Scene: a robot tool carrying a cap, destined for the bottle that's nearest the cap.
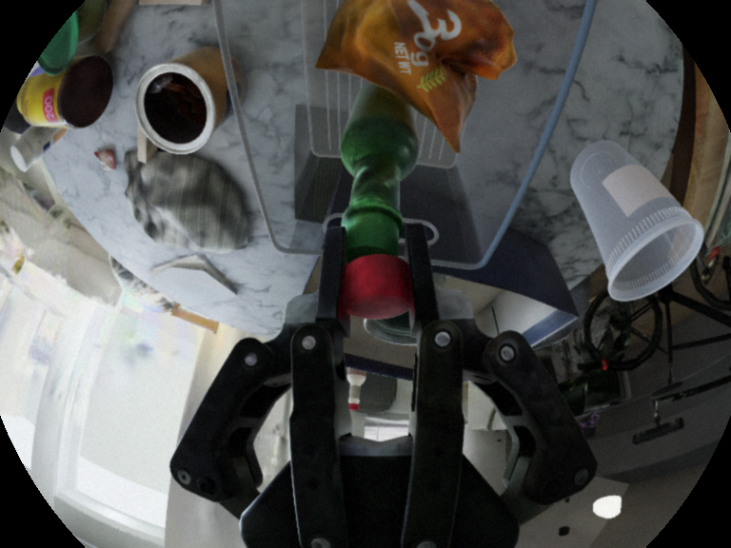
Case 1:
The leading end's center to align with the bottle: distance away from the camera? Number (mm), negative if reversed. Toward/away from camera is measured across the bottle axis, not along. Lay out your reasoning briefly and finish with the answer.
Leading end at (377, 272), bottle at (369, 264)
Gap along the axis ≈ 3.4 mm
Pushed straight on, it lands at (377, 264)
Its miss has a component of 0.4 px towards the camera
Scale that way ≈ 1.62 px/mm
Offset = 0.4 / 1.62 = 0.2 mm
Answer: 0.2
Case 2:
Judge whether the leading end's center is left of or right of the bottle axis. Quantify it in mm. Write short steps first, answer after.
Leading end at (377, 272), bottle at (369, 264)
Gap along the axis ≈ 3.4 mm
Pushed straight on, it lands at (377, 264)
Its miss has a component of 8.6 px right
Scale that way ≈ 2.71 px/mm
Offset = 8.6 / 2.71 = 3.2 mm
Answer: Right, 3.2 mm
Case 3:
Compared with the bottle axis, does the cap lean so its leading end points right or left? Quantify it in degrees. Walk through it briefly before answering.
Leading end at (377, 272)
10 mm back along its center line: (378, 297)
If it were straight, that would be at (375, 296)
The difference has a component of 2.9 px right
At about 2.92 px/mm, that's 2.9 / 2.92 = 1.0 mm
Its tail end leans asin(1.0 / 10) = 6° that way, so its leading end points left
Answer: Left, 6°
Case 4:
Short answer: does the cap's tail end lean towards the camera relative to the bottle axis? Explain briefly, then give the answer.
Leading end at (377, 272)
10 mm back along its center line: (378, 297)
If it were straight, that would be at (375, 296)
The difference has a component of 1.2 px away from the camera
At about 1.46 px/mm, that's 1.2 / 1.46 = 0.8 mm
Its tail end leans asin(0.8 / 10) = 5° that way, so its leading end points towards the camera
Answer: No
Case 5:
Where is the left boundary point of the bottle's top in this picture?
(340, 262)
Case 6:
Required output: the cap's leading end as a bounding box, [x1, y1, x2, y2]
[344, 253, 410, 287]
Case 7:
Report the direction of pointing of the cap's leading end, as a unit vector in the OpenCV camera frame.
[-0.01, -0.86, 0.50]
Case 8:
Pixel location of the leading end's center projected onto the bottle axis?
(368, 272)
